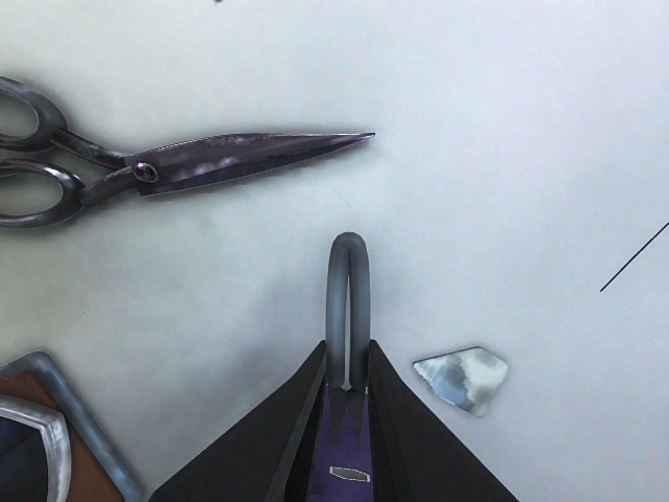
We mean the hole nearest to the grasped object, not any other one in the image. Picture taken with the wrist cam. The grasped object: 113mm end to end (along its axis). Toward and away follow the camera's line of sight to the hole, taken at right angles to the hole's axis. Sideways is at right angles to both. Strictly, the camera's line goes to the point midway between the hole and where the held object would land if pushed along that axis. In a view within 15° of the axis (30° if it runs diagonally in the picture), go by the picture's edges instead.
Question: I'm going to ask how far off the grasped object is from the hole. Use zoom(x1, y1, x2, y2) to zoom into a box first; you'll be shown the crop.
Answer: zoom(280, 360, 420, 500)
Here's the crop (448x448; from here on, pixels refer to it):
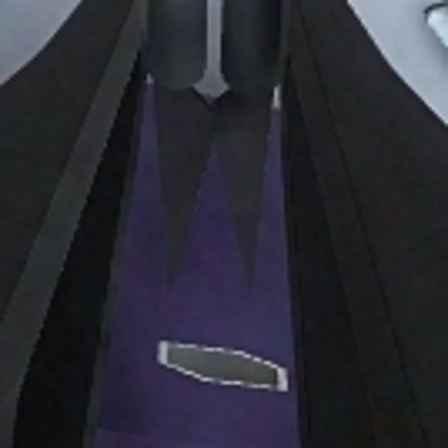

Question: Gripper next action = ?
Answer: Swing the grasped object's rear end 14 deg right and 6 deg away from the camera, pivoting on its leading end. Shift the grasped object 5 mm right and 5 mm toward the camera. Then push it straight in.

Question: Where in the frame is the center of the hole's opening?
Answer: [223, 365]

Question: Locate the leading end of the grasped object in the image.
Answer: [210, 294]

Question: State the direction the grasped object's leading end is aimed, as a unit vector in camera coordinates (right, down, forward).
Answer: [0.00, 0.98, 0.21]

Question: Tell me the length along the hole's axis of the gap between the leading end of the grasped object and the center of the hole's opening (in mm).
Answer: 5 mm

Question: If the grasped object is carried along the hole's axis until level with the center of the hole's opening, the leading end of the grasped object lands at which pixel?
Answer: [202, 316]
